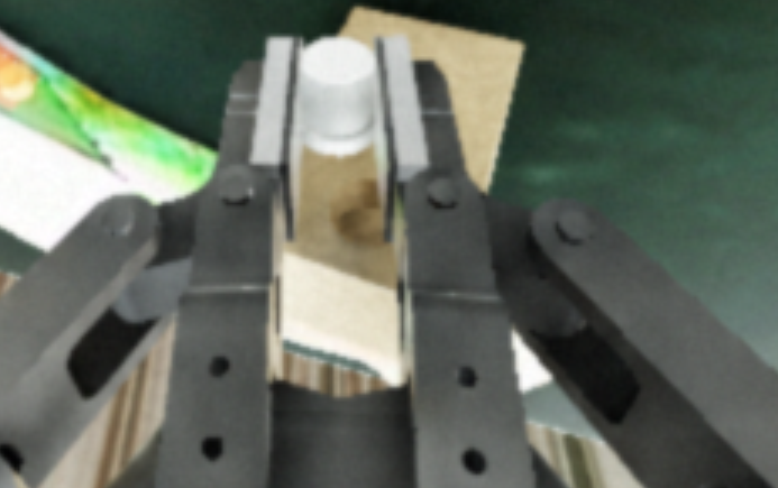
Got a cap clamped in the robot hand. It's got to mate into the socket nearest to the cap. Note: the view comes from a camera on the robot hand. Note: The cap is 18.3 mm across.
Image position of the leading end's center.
[336, 125]
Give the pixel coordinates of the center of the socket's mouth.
[370, 211]
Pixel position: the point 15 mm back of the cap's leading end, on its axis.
[337, 73]
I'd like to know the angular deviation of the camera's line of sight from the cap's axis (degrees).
45 deg
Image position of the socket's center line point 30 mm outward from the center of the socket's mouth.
[376, 124]
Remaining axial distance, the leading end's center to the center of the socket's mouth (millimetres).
27 mm
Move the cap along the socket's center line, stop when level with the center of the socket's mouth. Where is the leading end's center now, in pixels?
[334, 201]
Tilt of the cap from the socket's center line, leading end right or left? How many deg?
0 deg
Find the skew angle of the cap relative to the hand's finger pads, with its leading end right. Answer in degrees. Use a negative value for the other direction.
-1
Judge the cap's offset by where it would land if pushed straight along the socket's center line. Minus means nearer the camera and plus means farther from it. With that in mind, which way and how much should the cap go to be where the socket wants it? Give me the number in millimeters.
-2 mm
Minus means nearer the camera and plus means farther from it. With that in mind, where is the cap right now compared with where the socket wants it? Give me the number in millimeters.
+2 mm
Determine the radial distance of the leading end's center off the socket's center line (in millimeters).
9 mm
